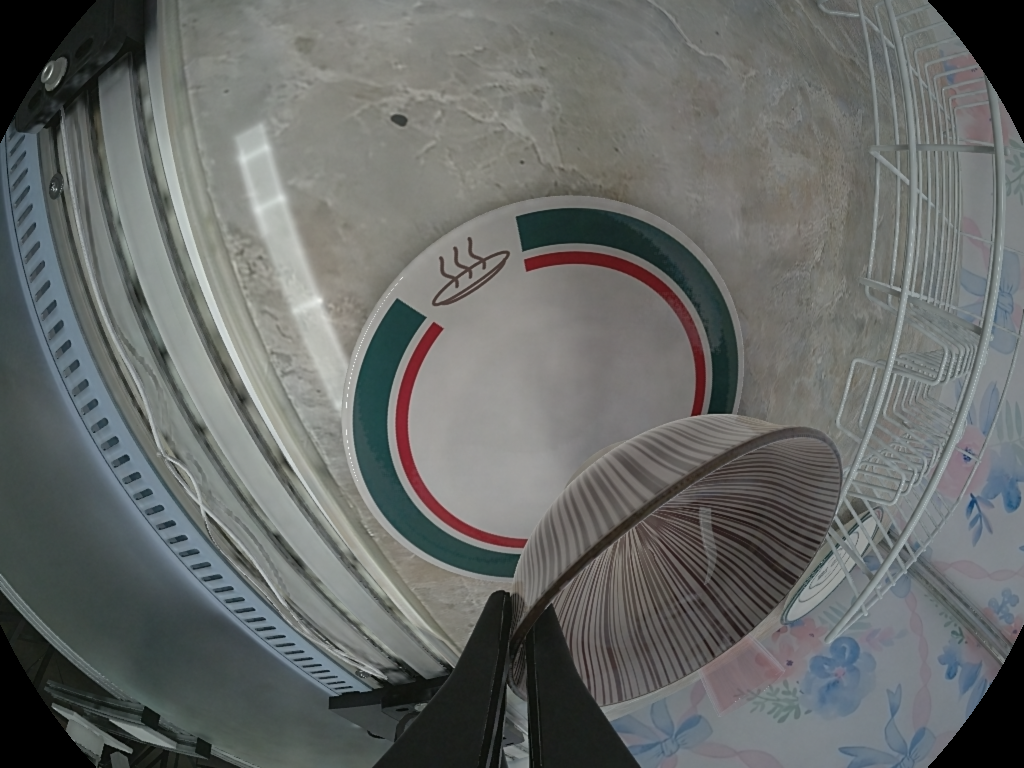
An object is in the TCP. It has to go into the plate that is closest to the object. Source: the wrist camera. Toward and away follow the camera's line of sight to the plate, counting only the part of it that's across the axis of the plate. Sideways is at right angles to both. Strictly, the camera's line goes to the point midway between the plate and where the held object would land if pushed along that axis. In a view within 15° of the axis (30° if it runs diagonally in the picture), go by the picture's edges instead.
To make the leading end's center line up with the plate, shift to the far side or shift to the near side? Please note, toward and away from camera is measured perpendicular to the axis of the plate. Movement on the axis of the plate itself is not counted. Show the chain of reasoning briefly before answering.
Leading end at (617, 493), plate at (576, 434)
Gap along the axis ≈ 22.7 mm
Pushed straight in, it lands at (594, 461)
Its miss has a component of 32.3 px to the far side
Scale that way ≈ 1.86 px/mm
Offset = 32.3 / 1.86 = 17.4 mm
So: Near side
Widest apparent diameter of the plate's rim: 407 px
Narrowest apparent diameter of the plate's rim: 347 px
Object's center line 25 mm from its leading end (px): (650, 536)
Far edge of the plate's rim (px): (648, 534)
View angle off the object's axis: 48 deg
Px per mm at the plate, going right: 2.5
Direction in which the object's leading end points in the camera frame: [-0.23, -0.36, 0.90]
